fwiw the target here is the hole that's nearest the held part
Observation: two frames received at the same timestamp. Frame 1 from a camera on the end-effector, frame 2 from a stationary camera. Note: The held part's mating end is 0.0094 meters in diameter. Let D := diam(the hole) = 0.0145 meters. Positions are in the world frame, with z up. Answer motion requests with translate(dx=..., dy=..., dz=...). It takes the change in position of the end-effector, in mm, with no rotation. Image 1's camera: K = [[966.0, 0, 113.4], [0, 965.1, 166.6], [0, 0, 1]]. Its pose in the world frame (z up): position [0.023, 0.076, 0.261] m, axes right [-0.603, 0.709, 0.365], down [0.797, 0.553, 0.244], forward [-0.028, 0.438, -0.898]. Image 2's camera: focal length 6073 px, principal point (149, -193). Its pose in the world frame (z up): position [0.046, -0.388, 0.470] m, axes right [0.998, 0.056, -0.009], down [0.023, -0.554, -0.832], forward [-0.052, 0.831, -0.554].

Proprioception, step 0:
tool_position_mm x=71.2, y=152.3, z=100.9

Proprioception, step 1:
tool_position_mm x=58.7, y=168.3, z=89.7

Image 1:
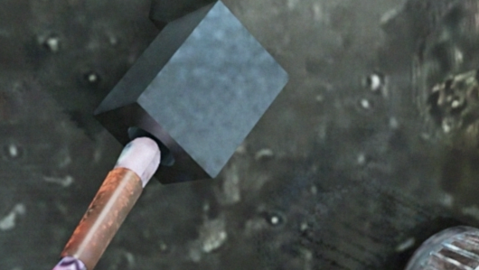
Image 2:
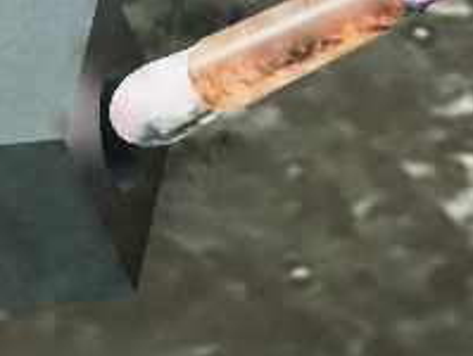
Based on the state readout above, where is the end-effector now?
x=58.7, y=168.3, z=89.7
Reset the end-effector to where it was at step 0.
translate(dx=12.5, dy=-16.0, dz=11.2)
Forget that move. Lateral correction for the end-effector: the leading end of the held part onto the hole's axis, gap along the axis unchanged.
translate(dx=1.0, dy=2.0, dz=-2.3)
